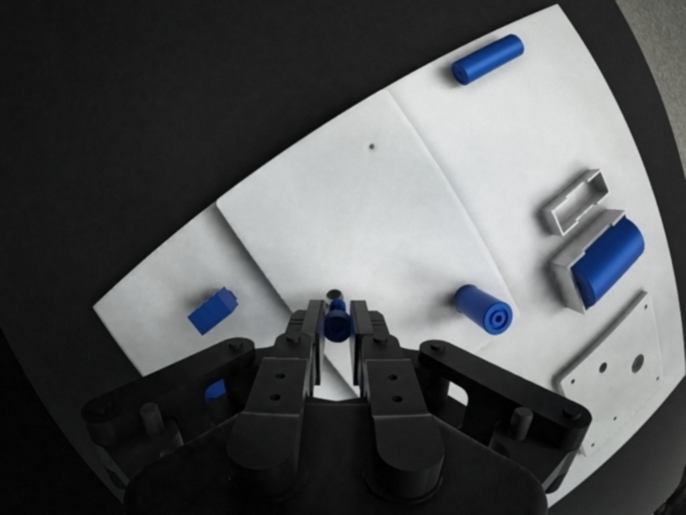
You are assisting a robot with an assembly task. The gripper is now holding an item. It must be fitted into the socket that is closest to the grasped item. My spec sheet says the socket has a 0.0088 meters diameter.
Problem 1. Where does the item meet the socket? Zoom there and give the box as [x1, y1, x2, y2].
[300, 260, 400, 360]
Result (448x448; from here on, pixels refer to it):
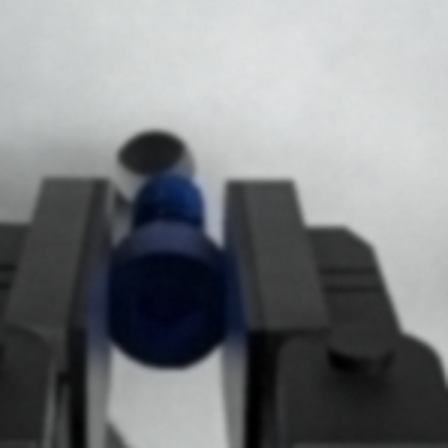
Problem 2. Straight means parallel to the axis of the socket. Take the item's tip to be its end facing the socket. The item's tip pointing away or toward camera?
toward
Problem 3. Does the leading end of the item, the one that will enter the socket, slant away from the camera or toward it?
toward
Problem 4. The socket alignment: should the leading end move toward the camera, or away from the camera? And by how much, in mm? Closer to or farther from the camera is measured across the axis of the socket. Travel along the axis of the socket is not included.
4 mm toward
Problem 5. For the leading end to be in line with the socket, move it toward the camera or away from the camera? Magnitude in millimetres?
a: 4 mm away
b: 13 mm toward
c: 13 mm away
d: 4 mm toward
d
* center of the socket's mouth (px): (154, 169)
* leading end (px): (168, 207)
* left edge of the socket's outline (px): (115, 177)
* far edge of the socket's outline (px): (161, 207)
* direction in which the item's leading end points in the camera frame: [-0.01, -0.22, 0.98]
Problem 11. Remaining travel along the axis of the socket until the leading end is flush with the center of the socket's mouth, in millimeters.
Hard to tell when looking along the axis: roughly 0 to 14 mm. A look from the side would help.
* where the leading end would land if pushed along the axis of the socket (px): (167, 199)
